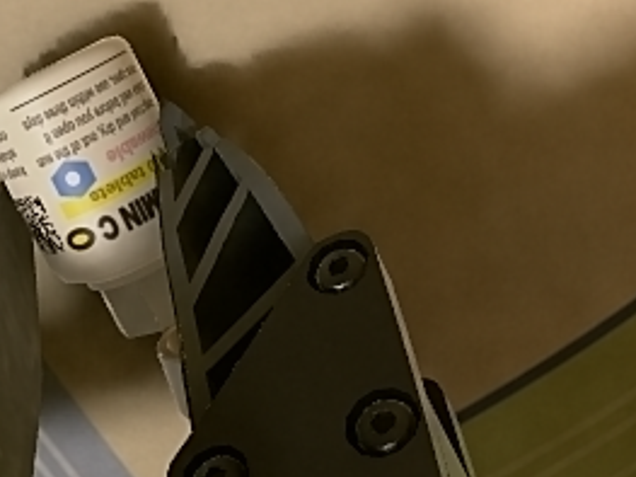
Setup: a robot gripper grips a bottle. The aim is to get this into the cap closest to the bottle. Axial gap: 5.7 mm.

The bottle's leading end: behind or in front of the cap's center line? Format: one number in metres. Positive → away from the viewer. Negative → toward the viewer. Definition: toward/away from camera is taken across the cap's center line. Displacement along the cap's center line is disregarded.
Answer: 0.0012
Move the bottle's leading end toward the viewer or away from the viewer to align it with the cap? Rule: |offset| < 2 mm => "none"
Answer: none
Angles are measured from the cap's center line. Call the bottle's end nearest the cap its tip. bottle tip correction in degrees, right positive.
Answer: -7.7
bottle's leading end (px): (166, 310)
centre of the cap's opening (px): (220, 327)
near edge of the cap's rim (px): (228, 348)
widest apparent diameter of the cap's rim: 113 px
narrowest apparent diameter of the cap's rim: 42 px
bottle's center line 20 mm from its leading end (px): (114, 207)
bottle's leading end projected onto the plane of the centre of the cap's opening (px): (176, 339)
